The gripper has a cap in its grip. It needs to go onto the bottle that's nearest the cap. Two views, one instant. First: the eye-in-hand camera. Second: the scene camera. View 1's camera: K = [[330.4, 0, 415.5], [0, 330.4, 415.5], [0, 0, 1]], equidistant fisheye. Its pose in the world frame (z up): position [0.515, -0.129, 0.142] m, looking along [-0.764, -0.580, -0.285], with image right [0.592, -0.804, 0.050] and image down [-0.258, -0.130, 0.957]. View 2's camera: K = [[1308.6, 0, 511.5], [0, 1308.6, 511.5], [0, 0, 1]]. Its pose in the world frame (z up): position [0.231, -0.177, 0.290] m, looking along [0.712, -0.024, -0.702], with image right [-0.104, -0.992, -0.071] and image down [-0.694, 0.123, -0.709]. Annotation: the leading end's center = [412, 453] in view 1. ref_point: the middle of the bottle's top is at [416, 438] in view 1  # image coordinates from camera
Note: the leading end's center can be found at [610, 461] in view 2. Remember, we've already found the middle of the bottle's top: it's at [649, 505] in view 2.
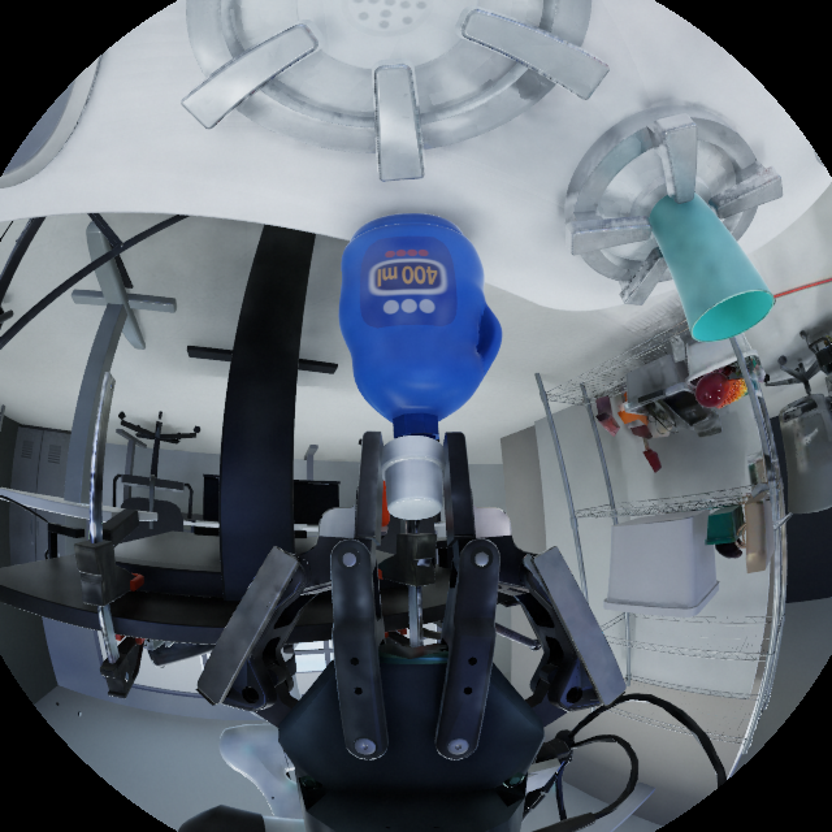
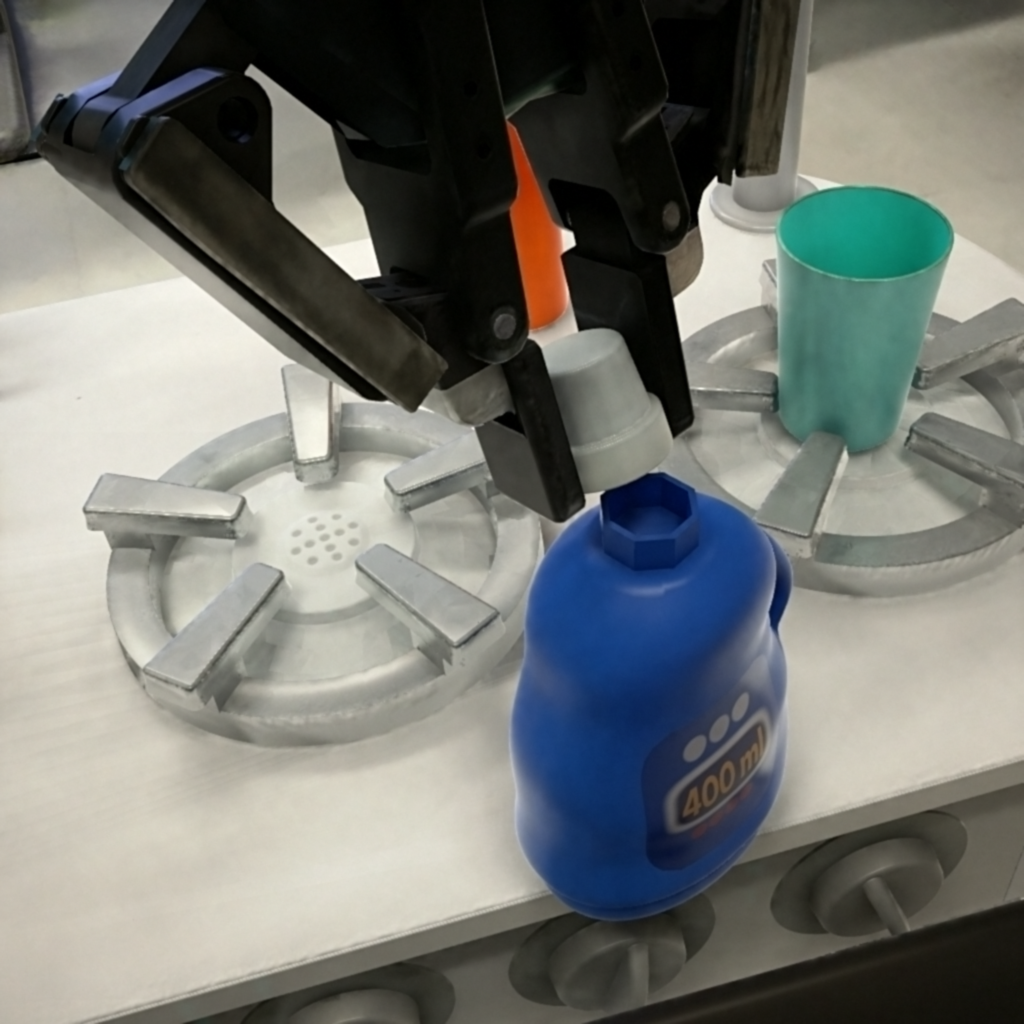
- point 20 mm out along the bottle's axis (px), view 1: [419, 486]
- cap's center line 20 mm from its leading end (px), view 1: [415, 500]
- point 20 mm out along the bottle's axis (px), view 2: [649, 427]
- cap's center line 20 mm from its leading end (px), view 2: [578, 367]
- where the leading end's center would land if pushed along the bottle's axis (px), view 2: [611, 490]
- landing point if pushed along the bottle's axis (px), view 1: [411, 434]

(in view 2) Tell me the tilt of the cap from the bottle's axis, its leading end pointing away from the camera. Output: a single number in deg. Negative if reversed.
-17

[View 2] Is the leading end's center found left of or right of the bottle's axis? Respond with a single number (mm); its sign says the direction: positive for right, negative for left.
-7.3

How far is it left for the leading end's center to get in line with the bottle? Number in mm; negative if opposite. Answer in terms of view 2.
-7.3

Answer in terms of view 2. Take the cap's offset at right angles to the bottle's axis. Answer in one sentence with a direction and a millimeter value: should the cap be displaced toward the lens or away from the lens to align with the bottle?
It should be displaced 4.4 mm toward the lens.

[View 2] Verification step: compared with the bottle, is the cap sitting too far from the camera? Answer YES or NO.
YES
